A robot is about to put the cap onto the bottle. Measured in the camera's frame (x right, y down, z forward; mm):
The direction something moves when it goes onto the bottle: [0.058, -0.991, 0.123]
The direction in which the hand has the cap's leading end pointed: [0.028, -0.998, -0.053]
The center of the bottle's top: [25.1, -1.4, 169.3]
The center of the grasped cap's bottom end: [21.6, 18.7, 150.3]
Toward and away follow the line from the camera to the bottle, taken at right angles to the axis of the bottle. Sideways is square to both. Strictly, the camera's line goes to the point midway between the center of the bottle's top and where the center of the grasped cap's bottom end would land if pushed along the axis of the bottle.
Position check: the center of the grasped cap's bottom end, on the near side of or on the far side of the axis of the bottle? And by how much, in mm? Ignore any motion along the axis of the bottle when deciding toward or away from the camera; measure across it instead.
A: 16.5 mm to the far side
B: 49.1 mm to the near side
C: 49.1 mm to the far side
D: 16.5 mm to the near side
D
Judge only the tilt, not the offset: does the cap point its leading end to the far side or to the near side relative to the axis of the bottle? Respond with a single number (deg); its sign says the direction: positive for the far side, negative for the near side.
-10.3
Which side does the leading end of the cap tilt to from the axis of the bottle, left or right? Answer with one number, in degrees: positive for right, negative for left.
-0.2
